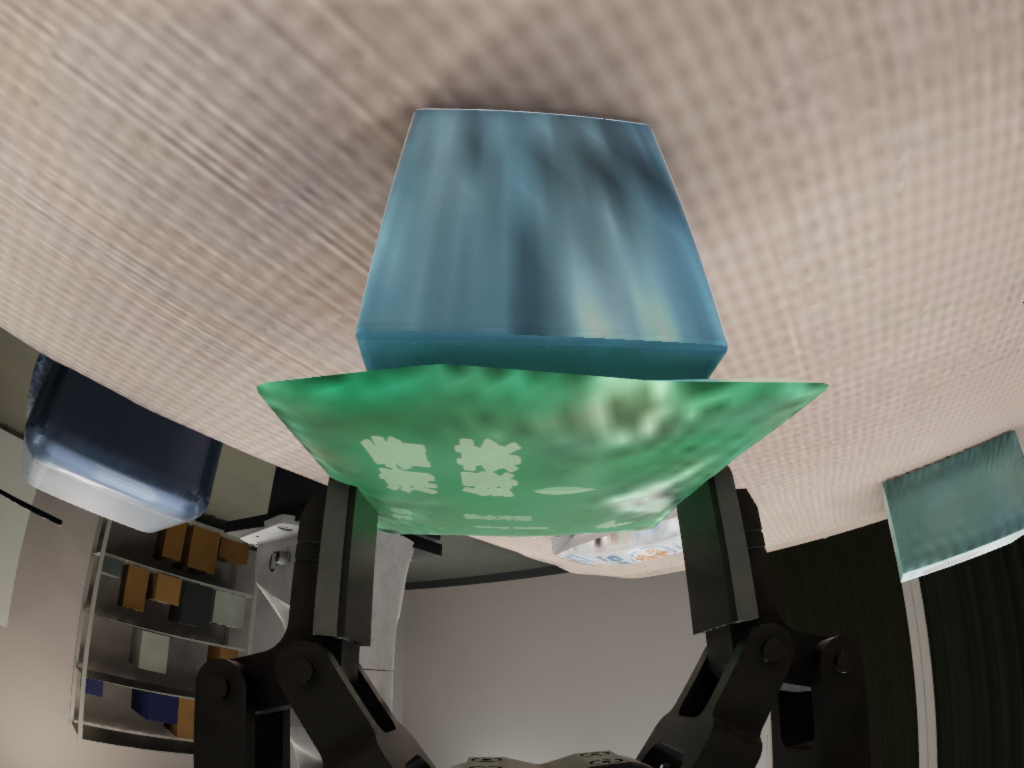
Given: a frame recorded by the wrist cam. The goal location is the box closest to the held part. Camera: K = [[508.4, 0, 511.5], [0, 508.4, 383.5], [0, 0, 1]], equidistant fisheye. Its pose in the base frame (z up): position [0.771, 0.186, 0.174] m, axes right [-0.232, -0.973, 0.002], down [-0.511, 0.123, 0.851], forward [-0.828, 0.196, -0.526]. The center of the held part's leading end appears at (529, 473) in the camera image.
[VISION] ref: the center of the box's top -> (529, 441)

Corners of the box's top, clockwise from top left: (350, 334), (732, 349), (625, 496), (406, 493)
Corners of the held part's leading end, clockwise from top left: (267, 355), (813, 365), (646, 519), (379, 520)
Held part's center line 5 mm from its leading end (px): (530, 494)
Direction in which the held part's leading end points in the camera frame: [-0.02, -0.87, 0.49]
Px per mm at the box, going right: 4.2
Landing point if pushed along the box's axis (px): (528, 432)

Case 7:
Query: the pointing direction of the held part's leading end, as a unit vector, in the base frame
[0.05, 0.01, -1.00]

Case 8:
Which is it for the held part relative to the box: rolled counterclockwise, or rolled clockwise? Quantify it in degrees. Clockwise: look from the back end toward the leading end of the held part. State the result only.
0°

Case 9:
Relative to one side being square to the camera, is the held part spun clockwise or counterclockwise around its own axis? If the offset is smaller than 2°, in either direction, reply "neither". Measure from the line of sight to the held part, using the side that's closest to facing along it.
Clockwise

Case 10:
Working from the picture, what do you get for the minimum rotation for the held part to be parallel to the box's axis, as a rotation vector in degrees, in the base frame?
[0, 3, 0]

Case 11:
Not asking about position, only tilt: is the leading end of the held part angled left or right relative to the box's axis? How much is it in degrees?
1° left

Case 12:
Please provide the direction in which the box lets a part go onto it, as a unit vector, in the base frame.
[0.00, 0.00, -1.00]

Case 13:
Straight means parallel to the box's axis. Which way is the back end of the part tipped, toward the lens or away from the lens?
Away from the lens

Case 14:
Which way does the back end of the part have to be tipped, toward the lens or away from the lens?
Toward the lens

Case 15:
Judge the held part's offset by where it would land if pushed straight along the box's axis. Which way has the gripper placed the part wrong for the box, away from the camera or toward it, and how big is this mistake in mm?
Toward the camera, 5.0 mm.

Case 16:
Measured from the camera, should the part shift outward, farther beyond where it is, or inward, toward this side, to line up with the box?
Outward
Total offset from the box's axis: 5.0 mm
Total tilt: 3°
